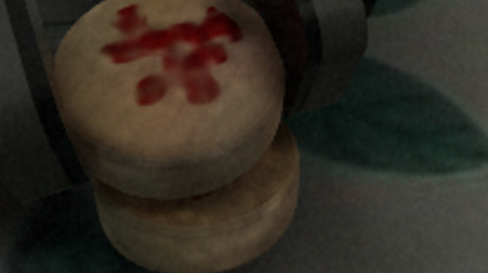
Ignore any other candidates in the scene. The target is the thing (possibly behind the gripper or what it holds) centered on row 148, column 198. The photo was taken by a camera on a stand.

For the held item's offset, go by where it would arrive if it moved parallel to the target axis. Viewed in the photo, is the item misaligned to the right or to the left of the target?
Left
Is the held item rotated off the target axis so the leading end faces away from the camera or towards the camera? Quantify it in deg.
Away, 17°
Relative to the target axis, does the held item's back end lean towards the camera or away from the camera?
Towards
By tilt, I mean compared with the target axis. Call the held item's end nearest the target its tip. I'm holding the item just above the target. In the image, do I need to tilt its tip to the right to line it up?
No
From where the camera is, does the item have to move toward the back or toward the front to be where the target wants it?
front
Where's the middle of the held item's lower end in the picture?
(177, 108)
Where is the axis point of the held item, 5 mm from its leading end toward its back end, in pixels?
(173, 84)
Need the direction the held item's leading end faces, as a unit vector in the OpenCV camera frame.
[-0.12, 0.61, 0.78]
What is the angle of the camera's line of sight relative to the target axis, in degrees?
48°
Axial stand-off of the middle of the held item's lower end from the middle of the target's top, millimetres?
5.1 mm
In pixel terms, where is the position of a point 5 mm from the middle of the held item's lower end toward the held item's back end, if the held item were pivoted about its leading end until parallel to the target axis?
(174, 74)
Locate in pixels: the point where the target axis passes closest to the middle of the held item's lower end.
(196, 115)
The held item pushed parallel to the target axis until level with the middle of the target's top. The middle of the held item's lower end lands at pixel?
(179, 141)
